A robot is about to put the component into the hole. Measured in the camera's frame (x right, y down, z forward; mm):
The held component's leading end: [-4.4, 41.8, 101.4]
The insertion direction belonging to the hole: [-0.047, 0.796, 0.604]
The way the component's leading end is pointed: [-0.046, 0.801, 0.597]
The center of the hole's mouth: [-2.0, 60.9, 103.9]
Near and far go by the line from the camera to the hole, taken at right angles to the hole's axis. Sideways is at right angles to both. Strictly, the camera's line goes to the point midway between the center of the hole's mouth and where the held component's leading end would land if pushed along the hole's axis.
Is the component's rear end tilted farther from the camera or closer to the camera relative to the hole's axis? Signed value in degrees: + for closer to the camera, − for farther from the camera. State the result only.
-0.5
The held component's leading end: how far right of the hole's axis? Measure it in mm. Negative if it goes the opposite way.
-3.5
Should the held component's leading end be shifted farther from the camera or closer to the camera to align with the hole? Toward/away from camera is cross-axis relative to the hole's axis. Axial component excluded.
Closer
